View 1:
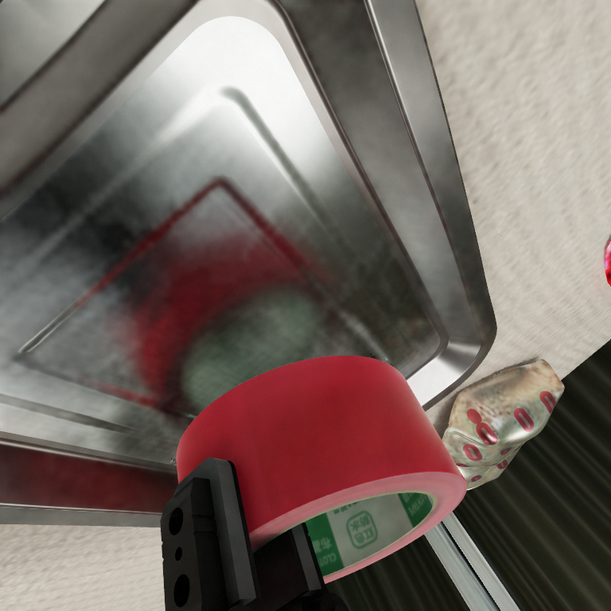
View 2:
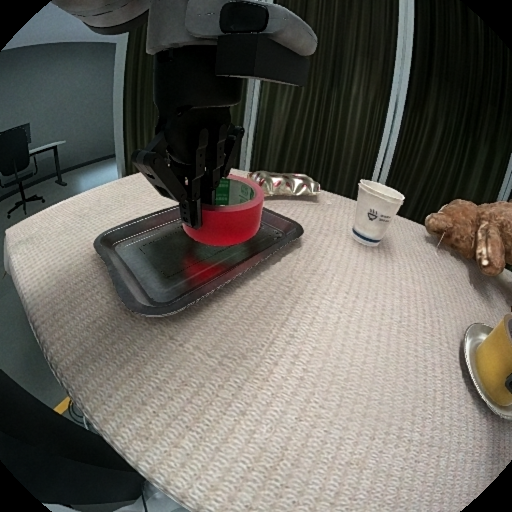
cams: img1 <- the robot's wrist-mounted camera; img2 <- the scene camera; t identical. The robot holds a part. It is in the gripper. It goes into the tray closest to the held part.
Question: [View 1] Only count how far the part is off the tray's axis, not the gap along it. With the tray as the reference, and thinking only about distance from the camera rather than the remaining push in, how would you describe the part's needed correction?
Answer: Closer to the camera

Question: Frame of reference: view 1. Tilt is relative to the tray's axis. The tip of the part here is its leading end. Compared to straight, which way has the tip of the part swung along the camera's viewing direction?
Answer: Away from the camera

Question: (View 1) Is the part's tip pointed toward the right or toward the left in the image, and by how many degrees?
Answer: Toward the right, 8.4°
